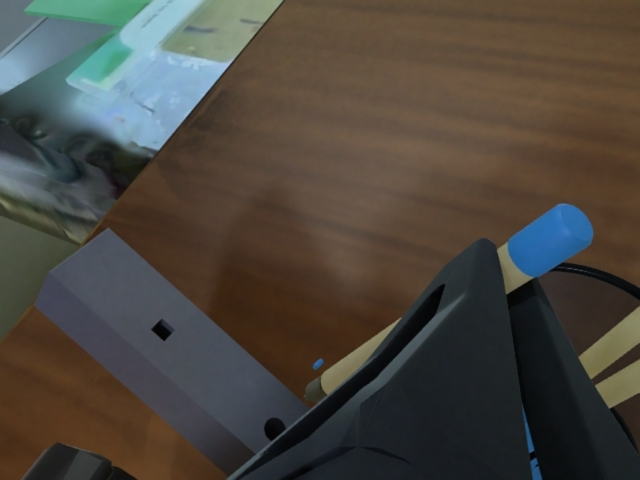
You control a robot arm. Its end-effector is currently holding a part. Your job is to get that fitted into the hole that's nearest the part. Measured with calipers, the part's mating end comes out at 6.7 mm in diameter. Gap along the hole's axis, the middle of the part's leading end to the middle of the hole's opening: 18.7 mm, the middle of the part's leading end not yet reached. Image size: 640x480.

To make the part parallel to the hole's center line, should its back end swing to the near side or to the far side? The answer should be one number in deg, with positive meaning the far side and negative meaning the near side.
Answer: 6
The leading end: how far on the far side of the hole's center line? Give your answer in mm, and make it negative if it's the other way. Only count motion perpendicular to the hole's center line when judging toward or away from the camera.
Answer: 3.9
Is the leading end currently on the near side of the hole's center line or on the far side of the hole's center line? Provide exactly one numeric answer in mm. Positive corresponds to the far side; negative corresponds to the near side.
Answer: 3.9
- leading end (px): (304, 398)
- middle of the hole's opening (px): (275, 429)
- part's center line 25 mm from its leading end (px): (340, 374)
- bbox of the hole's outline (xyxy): [264, 417, 286, 442]
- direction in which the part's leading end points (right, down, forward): [-0.45, 0.49, 0.75]
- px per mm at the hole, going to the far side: 2.5
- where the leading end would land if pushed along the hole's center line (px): (278, 415)
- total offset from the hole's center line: 5.3 mm
